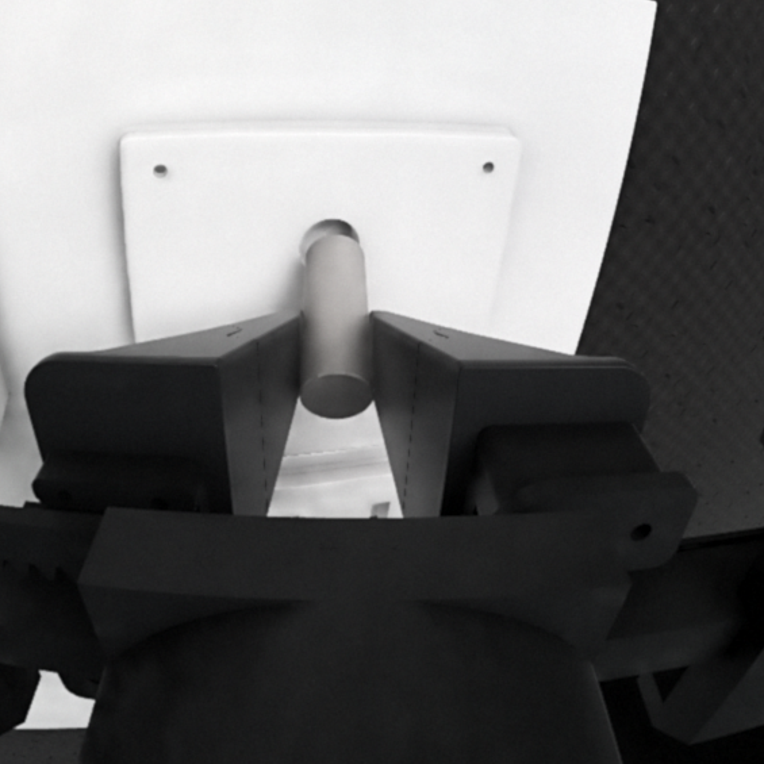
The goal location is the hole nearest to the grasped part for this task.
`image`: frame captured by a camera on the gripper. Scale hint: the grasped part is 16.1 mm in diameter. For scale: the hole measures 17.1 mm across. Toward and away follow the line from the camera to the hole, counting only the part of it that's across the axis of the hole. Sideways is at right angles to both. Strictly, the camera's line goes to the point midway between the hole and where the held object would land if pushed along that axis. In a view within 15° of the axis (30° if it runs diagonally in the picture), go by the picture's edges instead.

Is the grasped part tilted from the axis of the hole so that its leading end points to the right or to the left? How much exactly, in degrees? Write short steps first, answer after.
Leading end at [335, 258]
30 mm back along its center line: [336, 335]
If it were straight, that would be at [367, 314]
The difference has a component of 37.8 px to the left
At about 4.28 px/mm, that's 37.8 / 4.28 = 8.8 mm
Its tail end leans asin(8.8 / 30) = 17° that way, so its leading end points to the right
So: 17 degrees right

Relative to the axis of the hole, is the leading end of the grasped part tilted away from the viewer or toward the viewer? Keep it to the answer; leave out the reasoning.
toward
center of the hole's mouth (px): [329, 247]
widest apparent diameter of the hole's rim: 62 px
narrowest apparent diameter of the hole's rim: 54 px
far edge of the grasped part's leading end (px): [347, 278]
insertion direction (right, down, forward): [-0.23, -0.52, 0.82]
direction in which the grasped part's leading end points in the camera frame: [0.01, -0.68, 0.73]
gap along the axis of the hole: 5.4 mm
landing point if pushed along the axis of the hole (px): [330, 249]
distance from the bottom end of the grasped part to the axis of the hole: 0.6 mm
